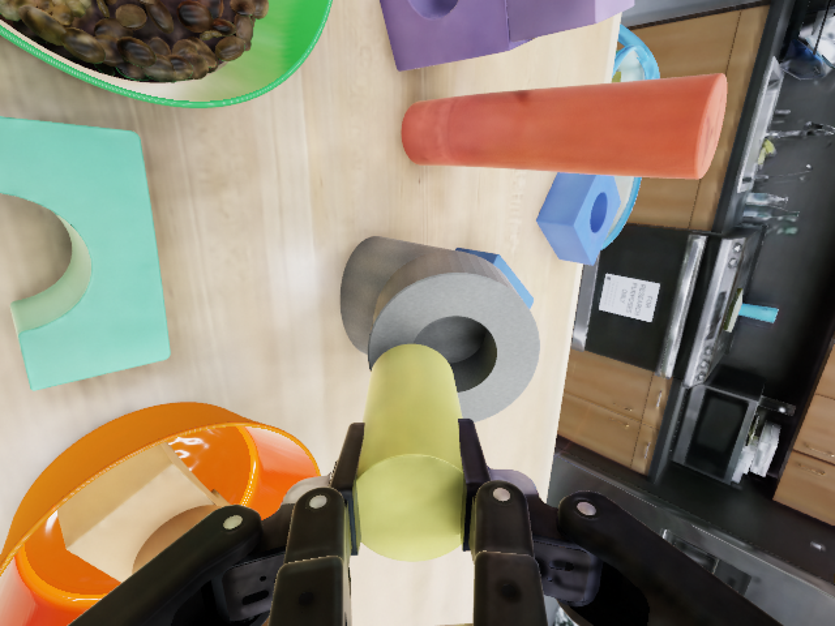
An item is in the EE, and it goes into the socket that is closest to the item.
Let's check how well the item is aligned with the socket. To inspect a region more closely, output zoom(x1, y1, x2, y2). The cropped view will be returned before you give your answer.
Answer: zoom(170, 180, 560, 570)
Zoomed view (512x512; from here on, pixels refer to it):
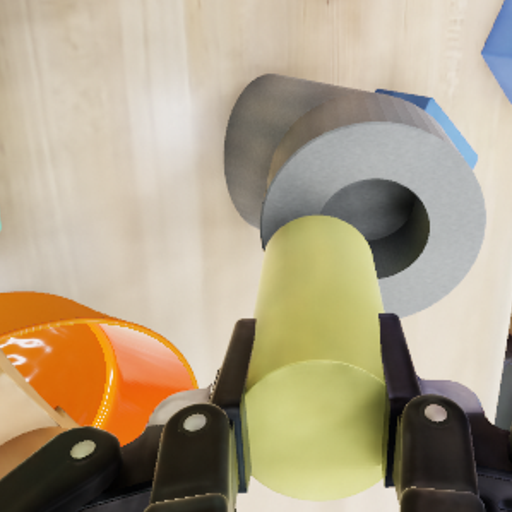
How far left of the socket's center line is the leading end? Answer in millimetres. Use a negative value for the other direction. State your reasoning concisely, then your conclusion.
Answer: Leading end at (318, 265), socket at (373, 231)
Gap along the axis ≈ 5.5 mm
Pushed straight in, it lands at (318, 257)
Its miss has a component of 57.5 px left
Scale that way ≈ 2.83 px/mm
Offset = 57.5 / 2.83 = 20.3 mm
Answer: +20.3
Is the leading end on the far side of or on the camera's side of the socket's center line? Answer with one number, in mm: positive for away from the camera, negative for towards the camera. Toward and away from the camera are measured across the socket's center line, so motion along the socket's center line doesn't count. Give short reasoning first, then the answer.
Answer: Leading end at (318, 265), socket at (373, 231)
Gap along the axis ≈ 5.5 mm
Pushed straight in, it lands at (318, 257)
Its miss has a component of 20.5 px away from the camera
Scale that way ≈ 2.47 px/mm
Offset = 20.5 / 2.47 = 8.3 mm
Answer: +8.3
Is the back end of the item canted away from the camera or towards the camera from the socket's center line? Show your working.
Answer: Leading end at (318, 265)
50 mm back along its center line: (318, 360)
If it were straight, that would be at (319, 368)
The difference has a component of 7.8 px towards the camera
At about 3.03 px/mm, that's 7.8 / 3.03 = 2.6 mm
Its back end leans asin(2.6 / 50) = 3° that way, so its leading end points away from the camera
Answer: towards
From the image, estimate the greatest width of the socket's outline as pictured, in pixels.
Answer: 113 px
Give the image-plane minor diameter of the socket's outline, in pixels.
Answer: 100 px
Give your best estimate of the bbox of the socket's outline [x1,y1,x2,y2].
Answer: [317, 178, 429, 279]
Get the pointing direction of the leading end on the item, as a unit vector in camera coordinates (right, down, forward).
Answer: [-0.01, -0.34, 0.94]
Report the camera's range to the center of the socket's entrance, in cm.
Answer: 19.0 cm
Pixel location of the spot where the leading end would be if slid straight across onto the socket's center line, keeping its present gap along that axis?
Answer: (374, 238)
